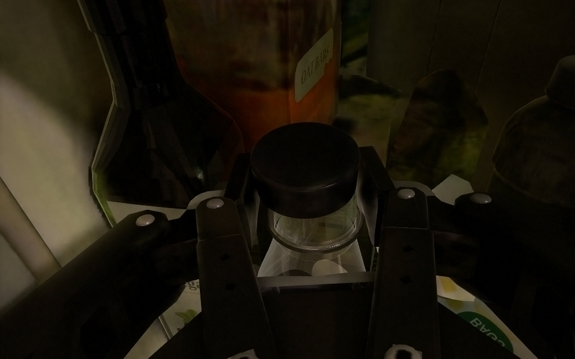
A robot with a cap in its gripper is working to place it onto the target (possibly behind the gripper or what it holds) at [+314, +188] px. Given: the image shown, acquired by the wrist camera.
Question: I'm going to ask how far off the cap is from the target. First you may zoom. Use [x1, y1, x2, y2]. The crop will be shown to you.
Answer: [210, 80, 400, 270]
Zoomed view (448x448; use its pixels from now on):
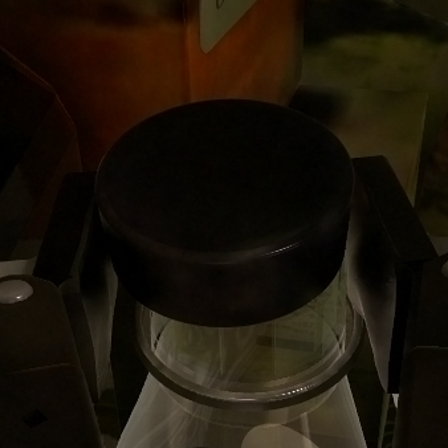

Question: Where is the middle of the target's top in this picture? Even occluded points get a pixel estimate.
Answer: [247, 255]

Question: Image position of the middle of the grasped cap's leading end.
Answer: [227, 242]

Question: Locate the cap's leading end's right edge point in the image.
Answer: [345, 237]

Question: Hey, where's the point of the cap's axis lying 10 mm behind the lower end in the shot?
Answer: [223, 195]

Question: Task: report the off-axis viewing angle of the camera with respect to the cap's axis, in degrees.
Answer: 47

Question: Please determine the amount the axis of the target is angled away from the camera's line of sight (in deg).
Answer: 50

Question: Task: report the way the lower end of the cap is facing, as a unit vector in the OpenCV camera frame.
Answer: [0.09, 0.74, 0.67]

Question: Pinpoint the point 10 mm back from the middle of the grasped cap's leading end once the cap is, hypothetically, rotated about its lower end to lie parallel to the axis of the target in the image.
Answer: [226, 192]

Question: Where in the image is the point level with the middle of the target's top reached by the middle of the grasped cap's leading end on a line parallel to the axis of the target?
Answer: [227, 258]

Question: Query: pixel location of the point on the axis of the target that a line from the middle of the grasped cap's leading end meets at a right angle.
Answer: [247, 239]

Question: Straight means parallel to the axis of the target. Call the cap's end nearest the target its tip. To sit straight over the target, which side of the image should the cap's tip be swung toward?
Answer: Left

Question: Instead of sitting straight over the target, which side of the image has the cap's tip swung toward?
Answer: Right

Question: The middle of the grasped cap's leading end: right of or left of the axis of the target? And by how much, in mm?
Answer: 3 mm left

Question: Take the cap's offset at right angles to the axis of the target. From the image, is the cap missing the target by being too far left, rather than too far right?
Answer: Yes

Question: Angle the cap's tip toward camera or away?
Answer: toward
